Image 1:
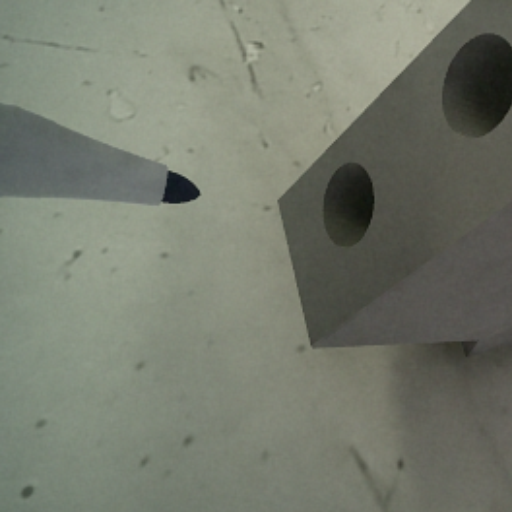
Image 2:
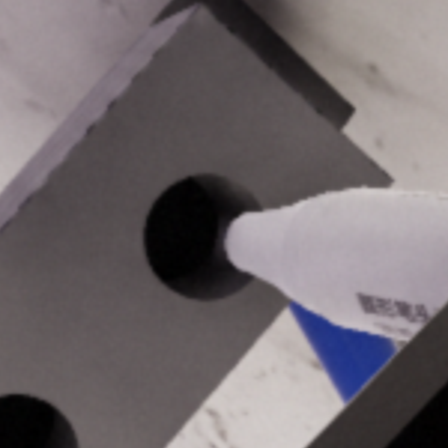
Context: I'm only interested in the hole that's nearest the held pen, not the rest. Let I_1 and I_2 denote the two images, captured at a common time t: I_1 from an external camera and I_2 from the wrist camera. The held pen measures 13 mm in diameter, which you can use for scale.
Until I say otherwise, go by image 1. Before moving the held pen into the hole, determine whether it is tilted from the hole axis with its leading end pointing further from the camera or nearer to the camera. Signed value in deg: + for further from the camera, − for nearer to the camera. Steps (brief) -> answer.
If it were straight, the held pen would be seen about 67° from end-on
It's seen about 82° from end-on
Its back end leans 82 - 67 = 15° further from the camera, so its leading end points nearer to the camera
=> -15

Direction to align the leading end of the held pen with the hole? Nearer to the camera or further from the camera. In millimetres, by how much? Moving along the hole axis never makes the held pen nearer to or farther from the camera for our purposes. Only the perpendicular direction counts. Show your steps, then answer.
Leading end at (201,194), hole at (347,205)
Gap along the axis ≈ 26.7 mm
Pushed straight in, it lands at (352,215)
Its miss has a component of 6.5 px nearer to the camera
Scale that way ≈ 3.33 px/mm
Offset = 6.5 / 3.33 = 2.0 mm
=> further, 2.0 mm

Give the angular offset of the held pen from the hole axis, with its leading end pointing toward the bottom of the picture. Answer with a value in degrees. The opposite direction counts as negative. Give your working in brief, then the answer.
Leading end at (201,194)
20 mm back along its center line: (34,157)
If it were straight, that would be at (37,171)
The difference has a component of 14.0 px toward the top of the picture
At about 8.0 px/mm, that's 14.0 / 8.0 = 1.8 mm
Its back end leans asin(1.8 / 20) = 5° that way, so its leading end points toward the bottom of the picture
=> +5

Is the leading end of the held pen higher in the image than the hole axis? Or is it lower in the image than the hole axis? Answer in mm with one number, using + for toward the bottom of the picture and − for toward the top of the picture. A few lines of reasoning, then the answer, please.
Leading end at (201,194), hole at (347,205)
Gap along the axis ≈ 26.7 mm
Pushed straight in, it lands at (352,215)
Its miss has a component of 9.4 px toward the bottom of the picture
Scale that way ≈ 5.61 px/mm
Offset = 9.4 / 5.61 = 1.7 mm
=> +1.7

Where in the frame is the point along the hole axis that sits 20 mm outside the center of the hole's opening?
(240,189)

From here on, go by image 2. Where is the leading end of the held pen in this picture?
(228,238)

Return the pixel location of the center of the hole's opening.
(206,237)

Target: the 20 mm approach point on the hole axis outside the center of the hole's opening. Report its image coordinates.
(237,246)

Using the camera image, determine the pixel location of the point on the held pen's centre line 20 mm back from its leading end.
(321,252)

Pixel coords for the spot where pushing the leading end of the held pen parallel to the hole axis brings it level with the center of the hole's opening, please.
(188,228)
